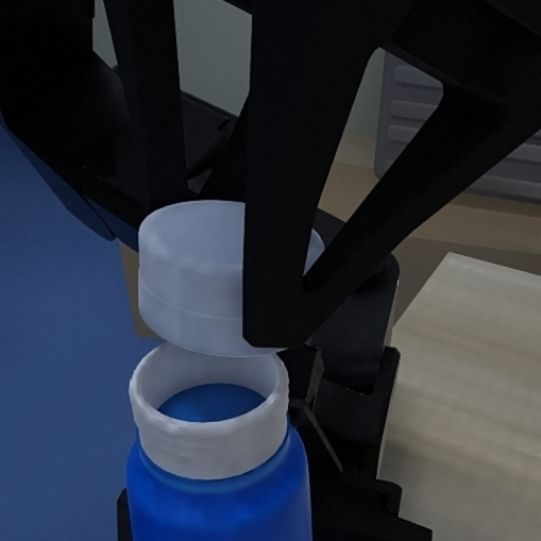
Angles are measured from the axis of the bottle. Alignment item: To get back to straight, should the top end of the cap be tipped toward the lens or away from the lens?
The top end should be tipped 4.2° toward the lens.
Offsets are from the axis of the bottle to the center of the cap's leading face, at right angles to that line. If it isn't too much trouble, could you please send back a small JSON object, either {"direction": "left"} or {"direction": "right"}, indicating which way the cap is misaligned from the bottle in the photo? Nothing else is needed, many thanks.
{"direction": "right"}
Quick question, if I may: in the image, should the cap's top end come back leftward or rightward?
It should come back 7.1° leftward.
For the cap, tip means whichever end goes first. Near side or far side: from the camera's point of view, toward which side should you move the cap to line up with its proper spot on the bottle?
Near side
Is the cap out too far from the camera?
Yes
